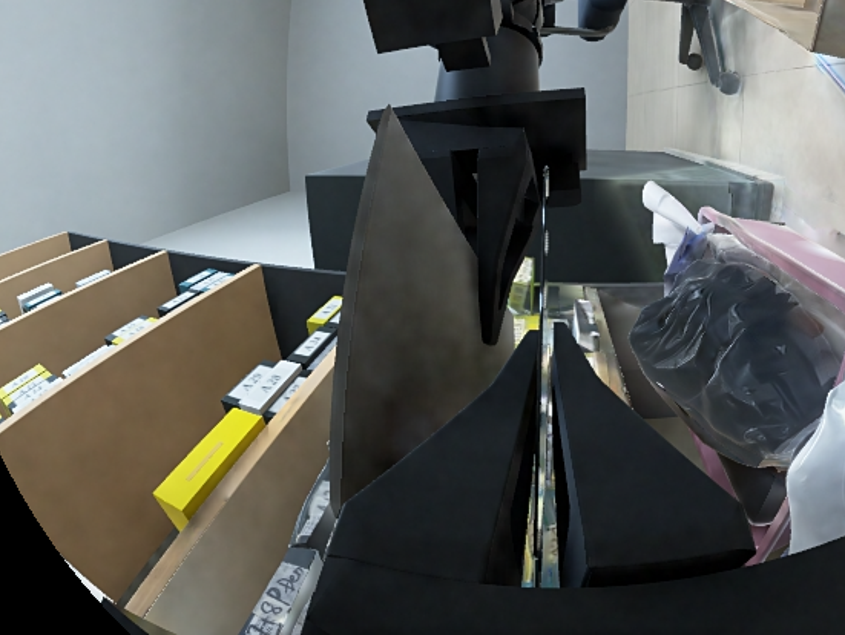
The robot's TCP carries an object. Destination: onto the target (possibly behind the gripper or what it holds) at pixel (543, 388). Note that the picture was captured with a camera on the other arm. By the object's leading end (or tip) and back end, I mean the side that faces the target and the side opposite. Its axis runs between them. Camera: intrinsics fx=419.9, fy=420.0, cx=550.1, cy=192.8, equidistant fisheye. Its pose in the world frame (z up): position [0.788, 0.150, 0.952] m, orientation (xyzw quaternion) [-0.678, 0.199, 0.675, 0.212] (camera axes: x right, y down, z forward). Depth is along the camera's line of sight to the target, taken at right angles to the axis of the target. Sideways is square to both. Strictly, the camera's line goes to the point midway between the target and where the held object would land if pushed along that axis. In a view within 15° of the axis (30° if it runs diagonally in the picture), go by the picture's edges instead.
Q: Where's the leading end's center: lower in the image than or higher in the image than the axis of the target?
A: higher
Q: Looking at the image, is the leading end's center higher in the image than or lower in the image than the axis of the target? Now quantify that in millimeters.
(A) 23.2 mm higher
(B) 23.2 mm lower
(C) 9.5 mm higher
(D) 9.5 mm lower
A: C
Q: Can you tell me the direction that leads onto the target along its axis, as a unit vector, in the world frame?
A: [0.00, 0.00, -1.00]
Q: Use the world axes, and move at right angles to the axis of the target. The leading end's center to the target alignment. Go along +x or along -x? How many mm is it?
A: Can't tell exactly from this view: somewhere between 12.0 mm -x and 9.0 mm +x. I'd look again from closer, or from another side.
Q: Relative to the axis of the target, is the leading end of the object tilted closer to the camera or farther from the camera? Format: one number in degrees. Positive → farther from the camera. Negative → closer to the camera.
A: -4.9
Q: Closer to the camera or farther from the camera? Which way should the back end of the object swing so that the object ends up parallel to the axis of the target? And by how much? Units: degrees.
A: 4.9 degrees closer
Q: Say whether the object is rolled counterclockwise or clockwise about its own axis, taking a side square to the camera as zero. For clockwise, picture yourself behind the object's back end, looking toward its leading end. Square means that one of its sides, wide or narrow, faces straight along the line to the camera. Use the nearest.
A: counterclockwise
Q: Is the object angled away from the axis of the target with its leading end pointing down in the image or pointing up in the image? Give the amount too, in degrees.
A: 3.8 degrees up
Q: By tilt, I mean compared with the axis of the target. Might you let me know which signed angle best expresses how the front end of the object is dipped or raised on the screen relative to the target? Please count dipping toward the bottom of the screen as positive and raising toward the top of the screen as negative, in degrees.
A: -3.8°
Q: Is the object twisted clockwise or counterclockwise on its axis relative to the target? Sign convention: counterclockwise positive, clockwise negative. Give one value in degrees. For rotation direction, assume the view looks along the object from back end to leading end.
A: -0.4
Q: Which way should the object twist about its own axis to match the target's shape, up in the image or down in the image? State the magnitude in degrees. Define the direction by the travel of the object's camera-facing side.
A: 0.4 degrees up
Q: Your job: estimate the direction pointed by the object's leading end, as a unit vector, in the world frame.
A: [0.10, 0.05, -0.99]
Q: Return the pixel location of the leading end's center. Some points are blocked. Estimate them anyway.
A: (477, 361)
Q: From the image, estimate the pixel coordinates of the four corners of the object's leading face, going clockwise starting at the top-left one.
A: (393, 106), (515, 316), (518, 455), (342, 513)
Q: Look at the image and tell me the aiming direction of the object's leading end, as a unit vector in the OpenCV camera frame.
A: [1.00, -0.08, -0.05]
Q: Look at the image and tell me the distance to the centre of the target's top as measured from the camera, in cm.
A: 16.7 cm
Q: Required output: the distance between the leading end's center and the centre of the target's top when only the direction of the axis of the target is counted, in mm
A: 25.7
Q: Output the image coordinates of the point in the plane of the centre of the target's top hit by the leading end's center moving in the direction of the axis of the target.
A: (543, 364)
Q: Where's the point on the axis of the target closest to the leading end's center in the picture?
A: (476, 385)
